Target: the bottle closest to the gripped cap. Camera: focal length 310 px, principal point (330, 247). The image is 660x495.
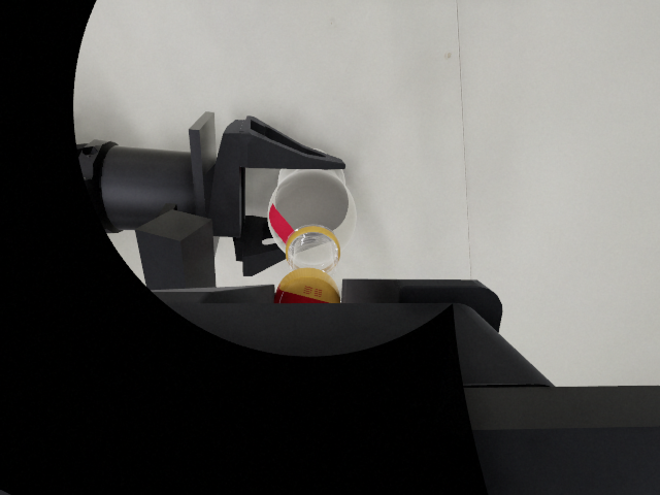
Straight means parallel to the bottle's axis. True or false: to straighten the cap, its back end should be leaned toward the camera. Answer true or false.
false

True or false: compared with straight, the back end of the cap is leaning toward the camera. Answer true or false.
true

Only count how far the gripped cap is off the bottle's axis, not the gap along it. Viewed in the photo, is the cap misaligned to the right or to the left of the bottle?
Left

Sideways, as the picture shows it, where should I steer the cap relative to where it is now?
Further right

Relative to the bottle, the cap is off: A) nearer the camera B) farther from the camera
B
